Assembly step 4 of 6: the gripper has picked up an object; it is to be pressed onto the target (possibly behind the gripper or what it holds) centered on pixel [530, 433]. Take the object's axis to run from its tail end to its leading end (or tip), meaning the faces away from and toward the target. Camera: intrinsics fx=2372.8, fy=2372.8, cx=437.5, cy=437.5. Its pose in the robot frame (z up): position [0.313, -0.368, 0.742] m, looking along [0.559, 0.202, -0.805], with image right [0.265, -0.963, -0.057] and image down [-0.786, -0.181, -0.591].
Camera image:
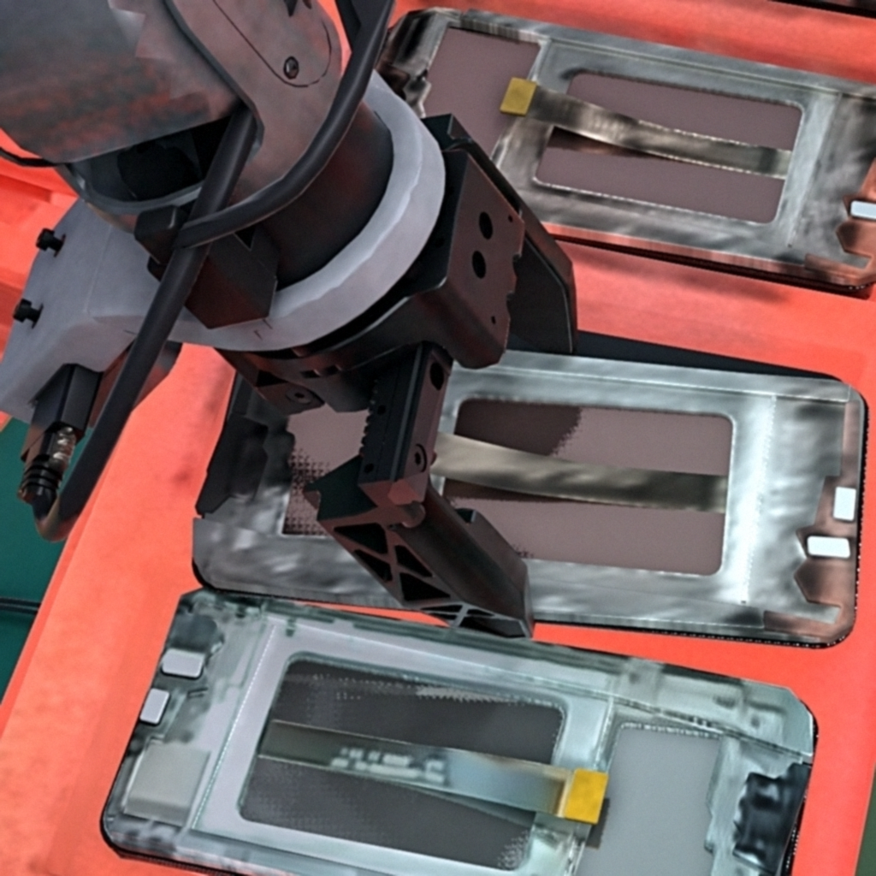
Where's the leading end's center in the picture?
[532, 488]
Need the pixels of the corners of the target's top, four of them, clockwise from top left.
[282, 275], [860, 377], [810, 611], [195, 490]
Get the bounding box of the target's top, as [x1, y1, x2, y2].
[195, 275, 860, 611]
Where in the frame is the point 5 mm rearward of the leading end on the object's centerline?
[531, 477]
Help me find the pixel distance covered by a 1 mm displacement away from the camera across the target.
3.1
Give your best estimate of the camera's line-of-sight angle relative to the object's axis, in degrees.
31.0°
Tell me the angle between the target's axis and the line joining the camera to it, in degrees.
36.4°
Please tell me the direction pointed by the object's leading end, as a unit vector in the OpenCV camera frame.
[0.09, 0.53, 0.84]
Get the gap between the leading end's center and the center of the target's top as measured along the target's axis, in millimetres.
23 mm
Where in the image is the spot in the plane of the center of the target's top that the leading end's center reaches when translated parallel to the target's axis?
[534, 542]
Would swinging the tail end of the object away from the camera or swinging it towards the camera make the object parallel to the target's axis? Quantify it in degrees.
Away, 4.1°
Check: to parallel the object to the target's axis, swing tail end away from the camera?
Yes
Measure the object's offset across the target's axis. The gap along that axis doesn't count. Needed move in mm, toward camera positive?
-34 mm
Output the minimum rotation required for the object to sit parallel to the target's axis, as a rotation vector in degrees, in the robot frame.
[1, 4, 0]
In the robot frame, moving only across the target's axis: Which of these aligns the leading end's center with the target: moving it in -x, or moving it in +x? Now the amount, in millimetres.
+x, 33 mm
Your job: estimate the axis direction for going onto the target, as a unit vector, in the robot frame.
[0.00, 0.00, -1.00]
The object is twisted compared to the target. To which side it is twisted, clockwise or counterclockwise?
Counterclockwise
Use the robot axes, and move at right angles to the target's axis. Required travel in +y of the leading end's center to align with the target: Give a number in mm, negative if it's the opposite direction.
9
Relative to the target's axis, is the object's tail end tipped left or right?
Left
